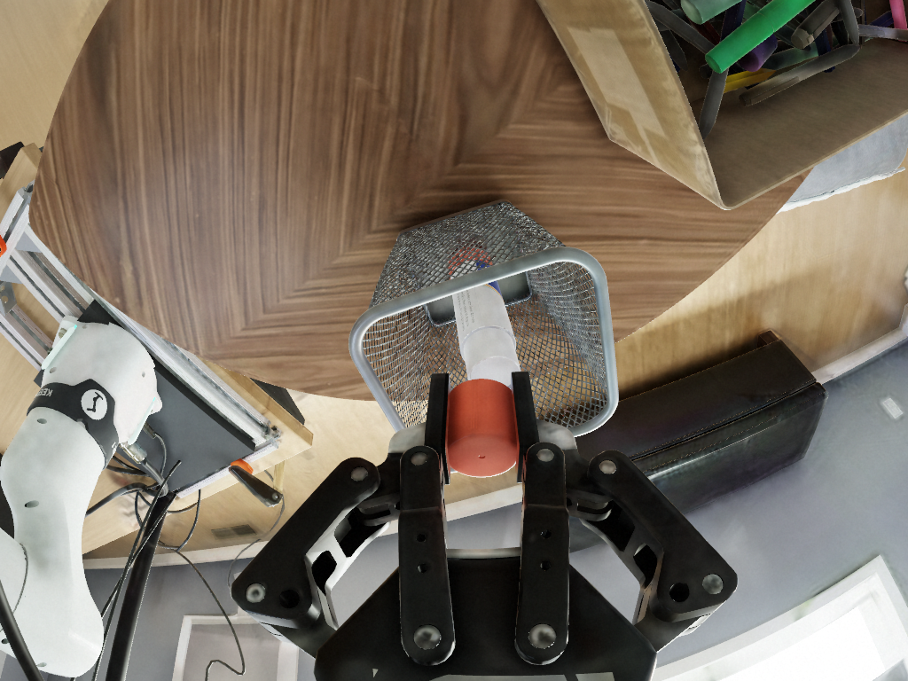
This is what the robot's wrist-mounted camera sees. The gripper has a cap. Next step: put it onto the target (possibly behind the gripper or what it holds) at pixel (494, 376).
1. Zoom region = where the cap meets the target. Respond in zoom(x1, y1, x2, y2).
zoom(340, 290, 560, 510)
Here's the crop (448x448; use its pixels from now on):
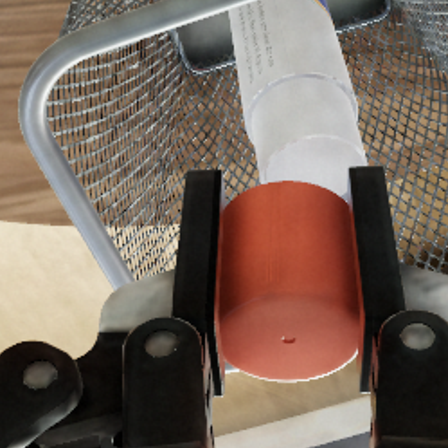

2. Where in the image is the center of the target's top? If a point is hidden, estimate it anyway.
(314, 176)

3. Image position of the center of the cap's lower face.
(287, 231)

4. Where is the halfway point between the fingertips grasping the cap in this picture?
(286, 206)

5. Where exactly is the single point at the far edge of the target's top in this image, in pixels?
(321, 214)

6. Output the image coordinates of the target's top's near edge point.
(307, 135)

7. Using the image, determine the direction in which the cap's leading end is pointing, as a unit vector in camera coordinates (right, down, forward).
[0.03, -0.62, 0.79]

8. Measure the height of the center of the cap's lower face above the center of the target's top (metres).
0.0204 m

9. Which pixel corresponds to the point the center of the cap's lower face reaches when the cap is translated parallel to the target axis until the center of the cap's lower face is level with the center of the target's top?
(274, 160)

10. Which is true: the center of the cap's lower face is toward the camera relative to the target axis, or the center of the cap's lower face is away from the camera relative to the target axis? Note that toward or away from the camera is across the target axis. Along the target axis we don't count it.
Toward

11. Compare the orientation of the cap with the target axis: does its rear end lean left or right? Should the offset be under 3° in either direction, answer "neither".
Left

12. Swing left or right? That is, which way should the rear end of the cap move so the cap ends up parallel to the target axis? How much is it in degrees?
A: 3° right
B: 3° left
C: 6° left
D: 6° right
D

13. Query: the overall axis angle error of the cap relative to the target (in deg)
7°
